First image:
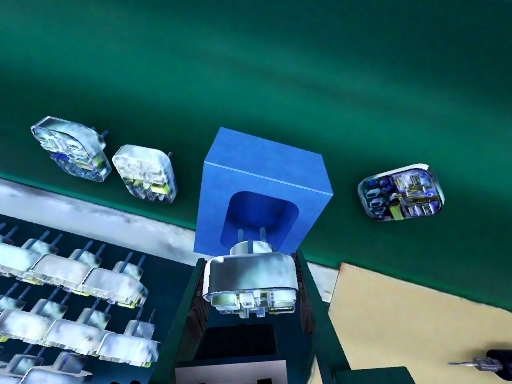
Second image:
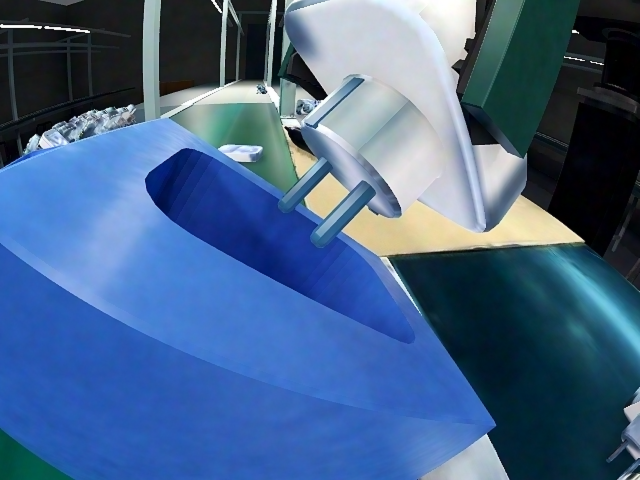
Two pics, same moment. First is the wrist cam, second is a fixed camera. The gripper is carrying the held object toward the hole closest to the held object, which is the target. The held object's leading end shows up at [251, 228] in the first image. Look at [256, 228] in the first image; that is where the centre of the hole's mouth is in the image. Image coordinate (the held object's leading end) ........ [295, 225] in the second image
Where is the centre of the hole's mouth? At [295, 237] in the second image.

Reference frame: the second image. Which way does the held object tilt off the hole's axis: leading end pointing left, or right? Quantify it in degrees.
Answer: left, 6.2°
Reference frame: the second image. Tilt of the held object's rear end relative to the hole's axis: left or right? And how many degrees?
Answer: right, 6.2°
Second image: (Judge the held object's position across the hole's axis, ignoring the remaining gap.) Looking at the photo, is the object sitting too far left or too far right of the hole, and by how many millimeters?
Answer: Too far left, 2 mm
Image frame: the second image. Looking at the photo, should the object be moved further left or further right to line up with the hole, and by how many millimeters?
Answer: Further right, 2 mm
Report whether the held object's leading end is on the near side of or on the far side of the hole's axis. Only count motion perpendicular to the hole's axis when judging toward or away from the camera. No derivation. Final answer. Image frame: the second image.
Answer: near side
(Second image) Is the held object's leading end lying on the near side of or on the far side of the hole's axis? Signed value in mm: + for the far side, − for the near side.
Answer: -6
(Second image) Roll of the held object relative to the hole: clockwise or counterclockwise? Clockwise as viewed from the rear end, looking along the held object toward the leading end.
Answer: counterclockwise
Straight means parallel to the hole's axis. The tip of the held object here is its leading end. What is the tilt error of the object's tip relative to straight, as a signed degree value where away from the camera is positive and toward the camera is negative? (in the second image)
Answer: -13.0°
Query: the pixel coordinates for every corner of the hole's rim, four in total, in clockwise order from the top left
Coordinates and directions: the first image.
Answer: [233, 187], [304, 205], [273, 259], [218, 247]
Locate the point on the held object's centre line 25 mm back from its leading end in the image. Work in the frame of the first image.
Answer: [252, 256]
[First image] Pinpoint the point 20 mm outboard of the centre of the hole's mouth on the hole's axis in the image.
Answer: [254, 247]
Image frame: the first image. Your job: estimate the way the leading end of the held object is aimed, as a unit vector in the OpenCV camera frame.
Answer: [-0.05, -0.80, 0.60]
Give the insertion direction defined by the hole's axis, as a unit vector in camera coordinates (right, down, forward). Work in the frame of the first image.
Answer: [0.08, -0.64, 0.76]
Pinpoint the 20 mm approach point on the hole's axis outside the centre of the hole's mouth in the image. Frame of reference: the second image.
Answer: [340, 181]
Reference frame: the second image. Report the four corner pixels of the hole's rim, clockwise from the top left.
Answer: [122, 192], [191, 142], [364, 255], [429, 354]
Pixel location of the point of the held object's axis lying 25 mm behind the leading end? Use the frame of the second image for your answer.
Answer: [361, 158]
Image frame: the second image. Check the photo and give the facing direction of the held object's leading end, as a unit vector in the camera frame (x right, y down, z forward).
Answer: [-0.69, 0.72, 0.01]
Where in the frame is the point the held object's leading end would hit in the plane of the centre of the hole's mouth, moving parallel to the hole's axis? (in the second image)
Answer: [286, 238]
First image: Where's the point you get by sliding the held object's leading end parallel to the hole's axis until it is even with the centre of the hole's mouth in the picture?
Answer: [251, 224]
